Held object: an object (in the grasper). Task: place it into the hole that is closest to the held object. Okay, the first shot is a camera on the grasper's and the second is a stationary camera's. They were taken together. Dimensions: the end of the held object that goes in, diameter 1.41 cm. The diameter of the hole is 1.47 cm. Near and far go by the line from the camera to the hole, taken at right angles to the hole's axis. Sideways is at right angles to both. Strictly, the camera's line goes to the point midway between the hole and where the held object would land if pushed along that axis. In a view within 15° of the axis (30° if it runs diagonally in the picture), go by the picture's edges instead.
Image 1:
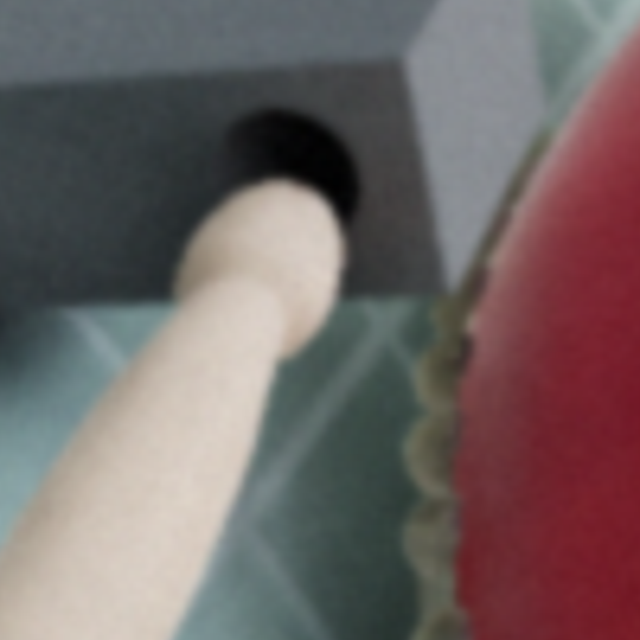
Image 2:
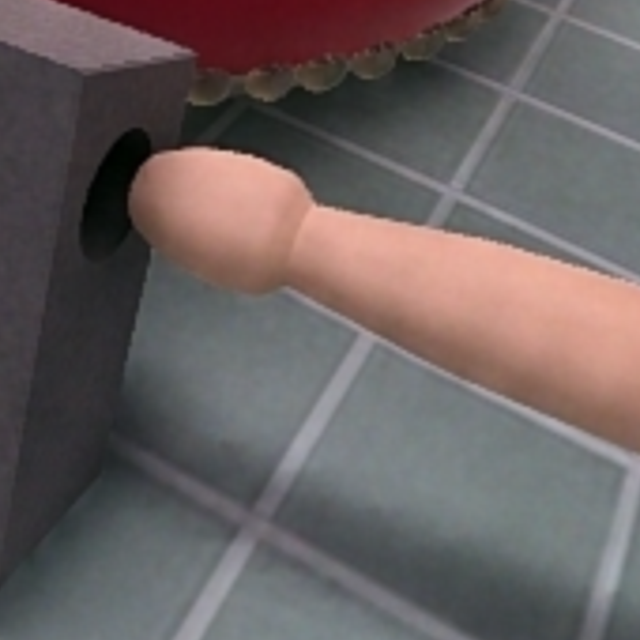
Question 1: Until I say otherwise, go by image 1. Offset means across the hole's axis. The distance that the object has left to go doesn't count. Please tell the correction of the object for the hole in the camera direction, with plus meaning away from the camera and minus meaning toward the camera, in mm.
-2 mm
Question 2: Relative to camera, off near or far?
Far
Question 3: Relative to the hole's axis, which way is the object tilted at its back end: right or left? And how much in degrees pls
Right, 1.1°
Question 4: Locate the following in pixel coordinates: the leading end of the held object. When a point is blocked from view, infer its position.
(294, 213)
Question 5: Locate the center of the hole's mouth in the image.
(284, 179)
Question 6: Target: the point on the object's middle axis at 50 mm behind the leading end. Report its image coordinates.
(122, 524)
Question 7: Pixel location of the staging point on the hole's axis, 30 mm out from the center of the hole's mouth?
(178, 353)
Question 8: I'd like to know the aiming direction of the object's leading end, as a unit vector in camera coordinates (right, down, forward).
[0.38, -0.63, 0.68]
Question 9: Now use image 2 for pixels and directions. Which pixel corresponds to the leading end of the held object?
(139, 187)
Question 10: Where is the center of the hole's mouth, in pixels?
(118, 196)
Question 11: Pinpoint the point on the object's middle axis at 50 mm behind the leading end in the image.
(595, 353)
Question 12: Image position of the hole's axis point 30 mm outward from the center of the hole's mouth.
(389, 303)
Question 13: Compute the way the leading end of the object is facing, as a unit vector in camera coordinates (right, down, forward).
[-0.93, -0.35, 0.12]
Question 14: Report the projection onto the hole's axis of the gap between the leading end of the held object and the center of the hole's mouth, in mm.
1 mm
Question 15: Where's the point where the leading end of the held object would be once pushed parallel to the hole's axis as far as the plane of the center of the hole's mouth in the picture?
(133, 185)
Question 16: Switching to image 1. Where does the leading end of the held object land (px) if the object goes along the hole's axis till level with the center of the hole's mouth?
(296, 209)
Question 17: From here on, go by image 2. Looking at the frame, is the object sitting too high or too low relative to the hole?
Too high
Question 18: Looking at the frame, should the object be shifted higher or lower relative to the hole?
Lower
